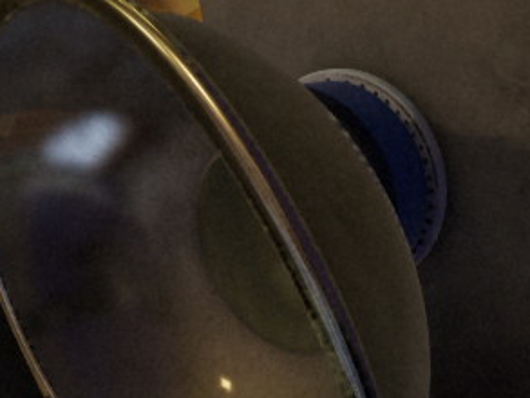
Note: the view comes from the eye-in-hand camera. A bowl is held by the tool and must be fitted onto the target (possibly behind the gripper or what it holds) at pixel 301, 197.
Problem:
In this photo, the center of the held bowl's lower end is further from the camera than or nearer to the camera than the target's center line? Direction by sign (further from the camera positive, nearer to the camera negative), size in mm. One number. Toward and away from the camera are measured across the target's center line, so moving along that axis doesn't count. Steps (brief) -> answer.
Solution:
Leading end at x=269, y=255, target at x=301, y=197
Gap along the axis ≈ 35.4 mm
Pushed straight on, it lands at x=329, y=225
Its miss has a component of 13.8 px nearer to the camera
Scale that way ≈ 1.73 px/mm
Offset = 13.8 / 1.73 = 8.0 mm
Final answer: -8.0

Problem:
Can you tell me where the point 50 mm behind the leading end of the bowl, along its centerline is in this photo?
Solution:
x=158, y=316

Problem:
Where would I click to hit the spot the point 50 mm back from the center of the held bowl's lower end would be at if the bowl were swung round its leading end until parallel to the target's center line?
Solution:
x=157, y=314

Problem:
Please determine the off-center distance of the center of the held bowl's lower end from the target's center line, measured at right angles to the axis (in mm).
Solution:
17.3 mm
